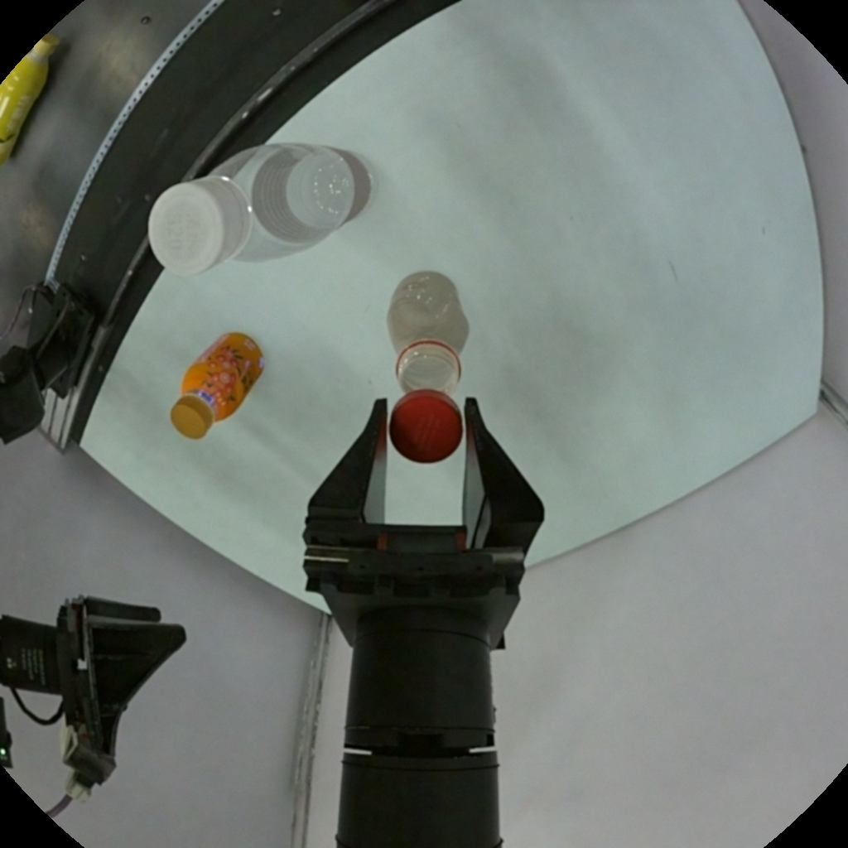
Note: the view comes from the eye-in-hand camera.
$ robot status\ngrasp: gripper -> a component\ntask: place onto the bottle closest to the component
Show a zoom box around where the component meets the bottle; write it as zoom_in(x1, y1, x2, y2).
zoom_in(350, 290, 530, 470)
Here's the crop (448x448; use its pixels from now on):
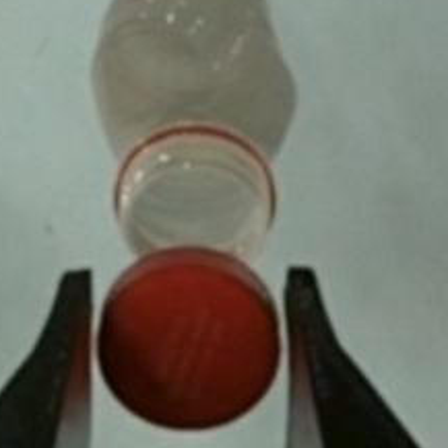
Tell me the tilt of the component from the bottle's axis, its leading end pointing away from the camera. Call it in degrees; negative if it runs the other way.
+13
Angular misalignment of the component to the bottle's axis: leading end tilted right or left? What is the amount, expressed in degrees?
Right, 1°
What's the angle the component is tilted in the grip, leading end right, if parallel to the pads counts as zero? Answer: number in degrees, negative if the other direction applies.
0
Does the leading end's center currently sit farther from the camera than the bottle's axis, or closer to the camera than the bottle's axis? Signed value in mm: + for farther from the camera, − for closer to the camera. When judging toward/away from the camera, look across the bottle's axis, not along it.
+10.1
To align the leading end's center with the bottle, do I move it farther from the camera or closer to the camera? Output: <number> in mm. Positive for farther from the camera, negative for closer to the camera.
-10.1
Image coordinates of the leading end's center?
(189, 330)
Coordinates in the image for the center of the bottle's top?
(194, 227)
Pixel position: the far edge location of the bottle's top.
(193, 286)
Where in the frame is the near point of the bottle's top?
(195, 163)
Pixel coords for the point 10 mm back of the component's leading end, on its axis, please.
(188, 351)
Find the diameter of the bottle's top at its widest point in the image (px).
145 px
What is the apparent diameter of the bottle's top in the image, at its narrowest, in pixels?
121 px
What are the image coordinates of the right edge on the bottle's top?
(267, 229)
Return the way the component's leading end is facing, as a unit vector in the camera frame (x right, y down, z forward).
[0.03, -0.43, 0.90]
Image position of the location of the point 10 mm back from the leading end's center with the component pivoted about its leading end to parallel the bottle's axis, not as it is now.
(188, 360)
